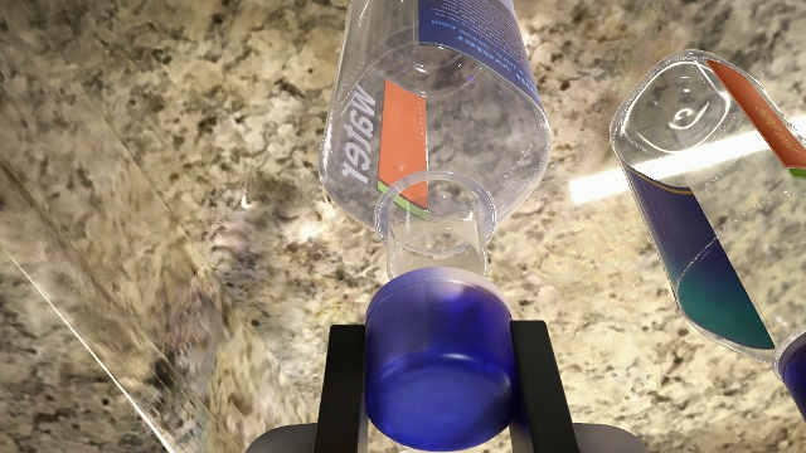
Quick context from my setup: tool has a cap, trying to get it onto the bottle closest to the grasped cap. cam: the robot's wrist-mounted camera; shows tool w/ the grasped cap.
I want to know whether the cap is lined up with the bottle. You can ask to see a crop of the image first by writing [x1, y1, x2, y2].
[200, 53, 600, 453]
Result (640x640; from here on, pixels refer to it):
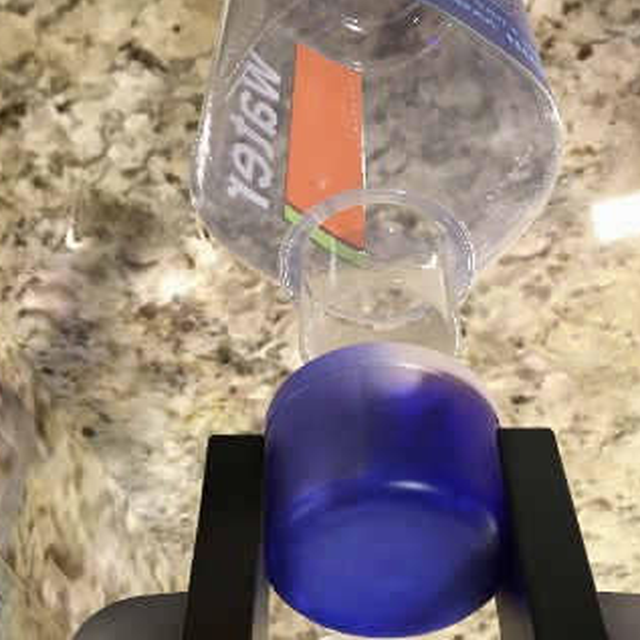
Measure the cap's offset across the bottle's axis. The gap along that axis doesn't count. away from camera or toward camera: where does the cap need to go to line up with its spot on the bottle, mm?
away from camera, 8.2 mm
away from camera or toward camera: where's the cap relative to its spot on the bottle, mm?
toward camera, 8.2 mm
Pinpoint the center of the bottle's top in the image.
(379, 343)
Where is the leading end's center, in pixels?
(381, 429)
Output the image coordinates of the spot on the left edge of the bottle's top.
(297, 346)
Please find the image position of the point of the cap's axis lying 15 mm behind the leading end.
(386, 517)
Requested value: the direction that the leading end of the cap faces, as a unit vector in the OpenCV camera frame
[0.00, -0.60, 0.80]
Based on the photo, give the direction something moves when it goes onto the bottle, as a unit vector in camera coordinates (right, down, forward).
[0.01, -0.60, 0.80]
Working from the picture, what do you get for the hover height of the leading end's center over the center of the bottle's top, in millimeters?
27.1
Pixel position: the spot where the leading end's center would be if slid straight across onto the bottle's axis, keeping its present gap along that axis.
(384, 472)
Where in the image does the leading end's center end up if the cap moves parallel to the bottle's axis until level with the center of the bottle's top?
(377, 301)
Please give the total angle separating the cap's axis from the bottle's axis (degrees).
1
